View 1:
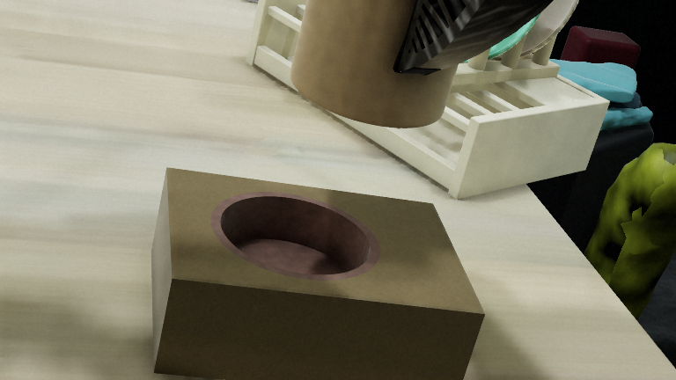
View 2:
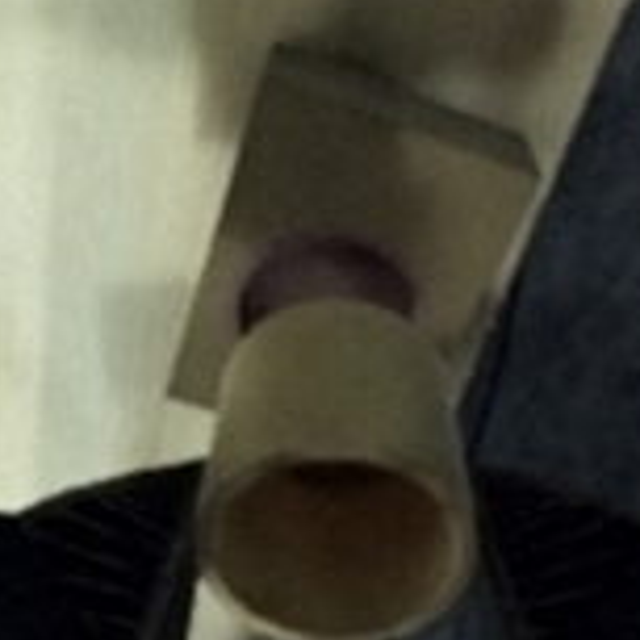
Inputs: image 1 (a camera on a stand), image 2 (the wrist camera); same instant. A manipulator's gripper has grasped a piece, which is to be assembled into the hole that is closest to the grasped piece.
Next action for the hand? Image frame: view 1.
Shift the piece 12.8 mm to the left and 3.5 mm toward the viewer. Then guide it straight in.
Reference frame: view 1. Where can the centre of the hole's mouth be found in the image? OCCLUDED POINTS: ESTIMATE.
(296, 233)
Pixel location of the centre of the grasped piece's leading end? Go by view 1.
(366, 92)
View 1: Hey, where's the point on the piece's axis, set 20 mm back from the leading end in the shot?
(380, 42)
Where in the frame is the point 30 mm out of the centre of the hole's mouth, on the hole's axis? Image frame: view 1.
(312, 164)
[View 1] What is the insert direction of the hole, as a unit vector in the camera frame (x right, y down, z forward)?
[-0.22, 0.88, 0.43]
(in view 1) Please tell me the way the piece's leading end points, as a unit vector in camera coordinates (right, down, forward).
[-0.23, 0.86, 0.45]
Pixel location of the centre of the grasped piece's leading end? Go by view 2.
(335, 397)
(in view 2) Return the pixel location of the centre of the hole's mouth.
(327, 322)
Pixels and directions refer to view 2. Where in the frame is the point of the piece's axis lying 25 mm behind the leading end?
(334, 458)
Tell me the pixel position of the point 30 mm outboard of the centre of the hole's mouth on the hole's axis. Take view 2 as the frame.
(323, 372)
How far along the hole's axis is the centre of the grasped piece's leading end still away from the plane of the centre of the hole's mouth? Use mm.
61.7 mm
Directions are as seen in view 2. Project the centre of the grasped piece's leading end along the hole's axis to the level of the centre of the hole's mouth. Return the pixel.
(341, 287)
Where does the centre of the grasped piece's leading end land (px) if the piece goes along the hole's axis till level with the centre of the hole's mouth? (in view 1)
(329, 237)
